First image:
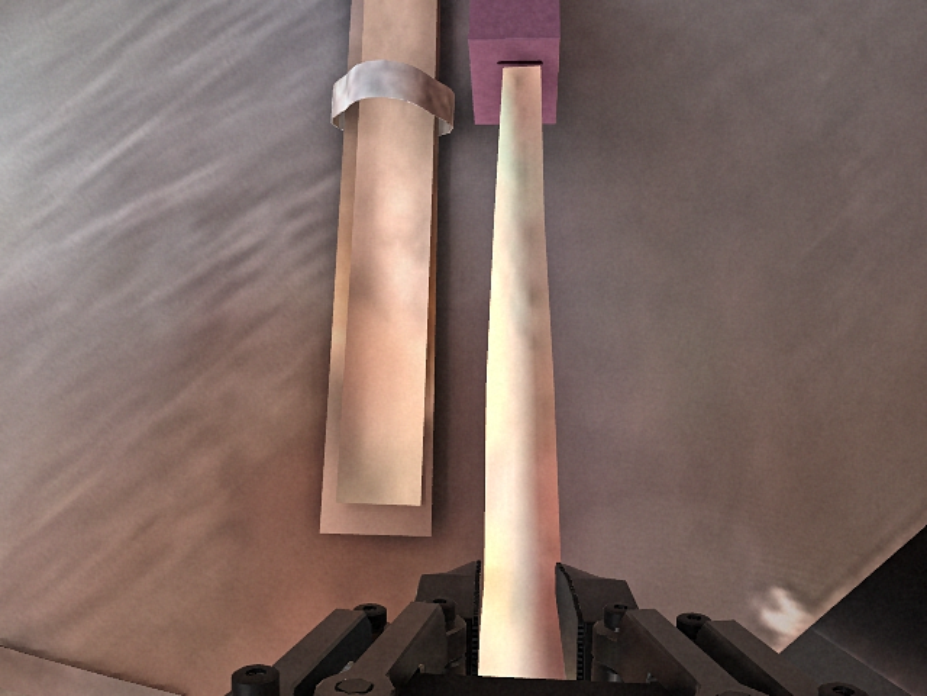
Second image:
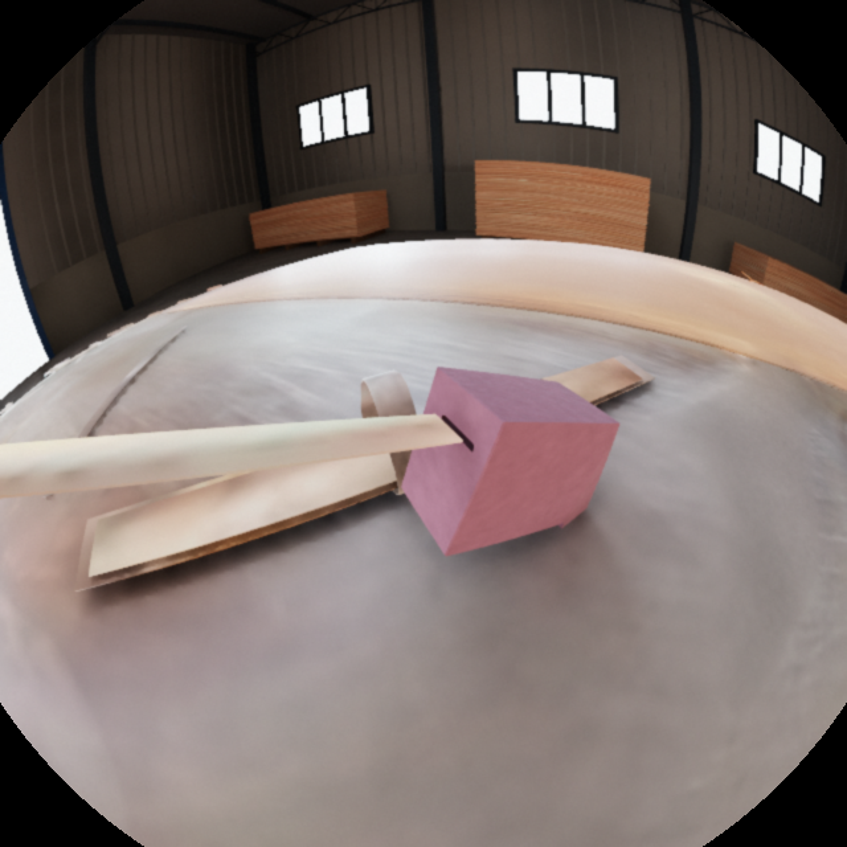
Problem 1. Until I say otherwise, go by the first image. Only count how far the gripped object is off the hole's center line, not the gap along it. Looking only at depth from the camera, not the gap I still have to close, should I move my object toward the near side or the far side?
Toward the far side.

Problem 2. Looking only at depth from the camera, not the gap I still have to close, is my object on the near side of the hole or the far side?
It's on the near side.

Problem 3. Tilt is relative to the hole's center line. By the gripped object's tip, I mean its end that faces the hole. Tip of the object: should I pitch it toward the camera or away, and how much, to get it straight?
Away, 5°

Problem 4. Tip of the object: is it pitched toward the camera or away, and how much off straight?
Toward, 5°

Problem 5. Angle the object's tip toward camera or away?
away

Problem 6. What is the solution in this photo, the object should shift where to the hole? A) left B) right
A

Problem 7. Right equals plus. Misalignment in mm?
0.7 mm
